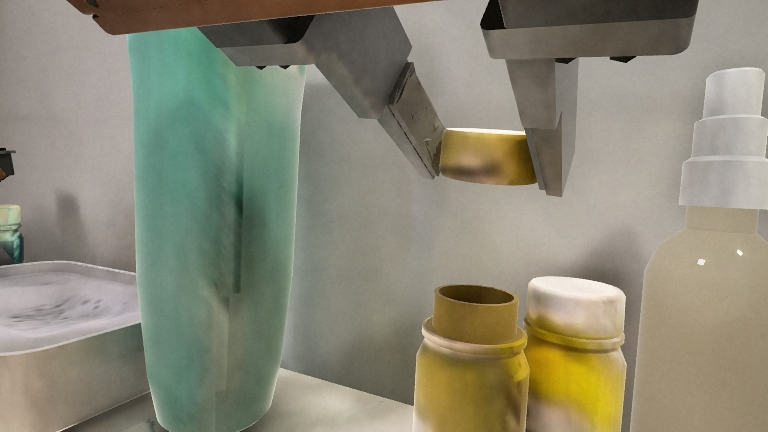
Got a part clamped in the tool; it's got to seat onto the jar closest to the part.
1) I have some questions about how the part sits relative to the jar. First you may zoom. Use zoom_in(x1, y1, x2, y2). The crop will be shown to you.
zoom_in(350, 100, 590, 340)
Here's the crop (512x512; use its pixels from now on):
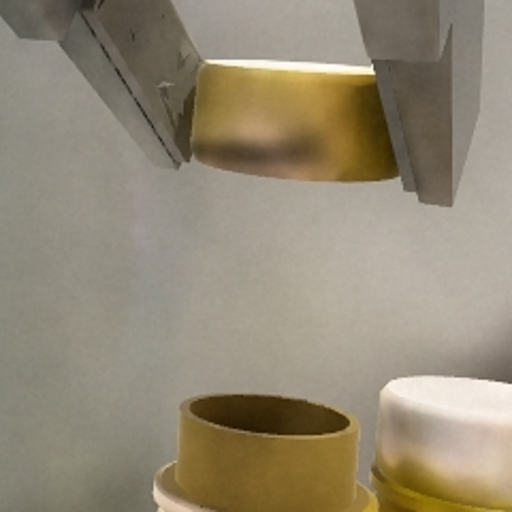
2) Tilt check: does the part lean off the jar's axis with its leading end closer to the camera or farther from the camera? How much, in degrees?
farther, 10°
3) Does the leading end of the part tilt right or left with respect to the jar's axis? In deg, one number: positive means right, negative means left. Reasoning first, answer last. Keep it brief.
Leading end at (295, 163)
10 mm back along its center line: (302, 96)
If it were straight, that would be at (299, 96)
The difference has a component of 2.9 px right
At about 6.93 px/mm, that's 2.9 / 6.93 = 0.4 mm
Its upper end leans asin(0.4 / 10) = 2° that way, so its leading end points left
So: -2
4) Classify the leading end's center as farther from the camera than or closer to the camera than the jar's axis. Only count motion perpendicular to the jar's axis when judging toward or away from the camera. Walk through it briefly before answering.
Leading end at (295, 163), jar at (268, 413)
Gap along the axis ≈ 37.2 mm
Pushed straight on, it lands at (280, 406)
Its miss has a component of 7.8 px farther from the camera
Scale that way ≈ 1.55 px/mm
Offset = 7.8 / 1.55 = 5.0 mm
So: farther
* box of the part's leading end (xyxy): [190, 147, 406, 183]
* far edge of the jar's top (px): (269, 394)
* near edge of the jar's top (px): (265, 437)
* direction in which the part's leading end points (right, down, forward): [-0.04, 0.97, 0.25]
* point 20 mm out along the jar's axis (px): (276, 279)
